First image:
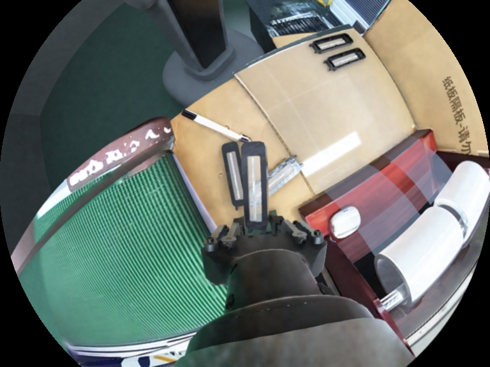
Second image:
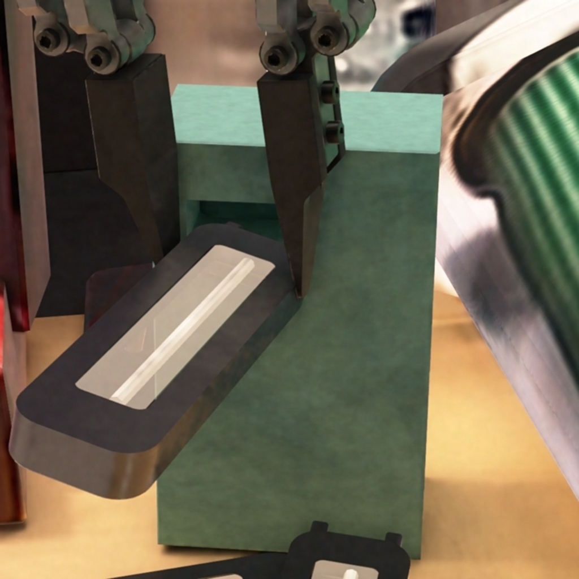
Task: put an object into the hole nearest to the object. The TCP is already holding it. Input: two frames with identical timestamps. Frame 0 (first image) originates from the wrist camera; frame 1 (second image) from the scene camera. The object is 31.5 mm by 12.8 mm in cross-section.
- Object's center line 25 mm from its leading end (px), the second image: (234,284)
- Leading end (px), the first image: (257,232)
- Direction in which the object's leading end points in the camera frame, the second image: [0.32, -0.37, 0.87]
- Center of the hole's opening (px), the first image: (261,235)
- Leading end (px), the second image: (268,248)
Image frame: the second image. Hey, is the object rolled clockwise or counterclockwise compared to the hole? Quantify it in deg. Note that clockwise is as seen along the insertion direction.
Clockwise, 11°
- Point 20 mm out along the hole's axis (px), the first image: (257,222)
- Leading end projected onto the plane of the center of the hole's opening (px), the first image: (258,234)
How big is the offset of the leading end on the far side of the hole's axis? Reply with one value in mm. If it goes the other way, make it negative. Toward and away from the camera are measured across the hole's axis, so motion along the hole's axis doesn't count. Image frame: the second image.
2.4
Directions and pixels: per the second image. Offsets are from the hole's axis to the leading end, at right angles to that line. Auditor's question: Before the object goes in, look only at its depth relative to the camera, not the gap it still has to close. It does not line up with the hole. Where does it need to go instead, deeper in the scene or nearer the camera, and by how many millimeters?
Nearer the camera, 2.4 mm
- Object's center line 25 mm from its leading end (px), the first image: (256,215)
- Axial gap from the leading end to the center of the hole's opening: 3.9 mm
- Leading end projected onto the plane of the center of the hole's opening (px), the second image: (269,242)
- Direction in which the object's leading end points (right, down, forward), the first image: [0.05, 0.99, 0.15]
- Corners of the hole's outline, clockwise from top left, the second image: (186,199), (312,205), (311,256), (186,250)
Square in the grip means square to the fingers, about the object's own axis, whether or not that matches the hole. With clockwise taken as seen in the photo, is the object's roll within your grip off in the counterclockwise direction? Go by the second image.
No
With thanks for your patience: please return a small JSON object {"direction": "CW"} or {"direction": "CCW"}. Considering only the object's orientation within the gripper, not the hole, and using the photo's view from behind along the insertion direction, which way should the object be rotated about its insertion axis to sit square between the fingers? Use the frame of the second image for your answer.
{"direction": "CCW"}
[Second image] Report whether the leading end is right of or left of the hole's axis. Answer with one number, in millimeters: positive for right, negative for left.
6.1
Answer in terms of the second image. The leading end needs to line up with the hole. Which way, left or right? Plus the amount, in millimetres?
Left, 6.1 mm
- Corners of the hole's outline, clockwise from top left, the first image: (250,235), (273,230), (273,234), (249,240)
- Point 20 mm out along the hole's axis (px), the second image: (240,256)
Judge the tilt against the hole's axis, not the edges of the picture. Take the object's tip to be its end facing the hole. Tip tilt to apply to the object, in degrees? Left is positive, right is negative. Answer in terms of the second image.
+13°
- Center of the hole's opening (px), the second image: (249,227)
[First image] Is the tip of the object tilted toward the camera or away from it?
away
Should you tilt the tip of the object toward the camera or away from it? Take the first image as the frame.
toward
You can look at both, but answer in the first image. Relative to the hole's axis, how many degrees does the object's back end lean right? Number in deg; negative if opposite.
14
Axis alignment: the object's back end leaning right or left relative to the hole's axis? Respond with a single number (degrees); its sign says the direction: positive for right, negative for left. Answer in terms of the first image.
14
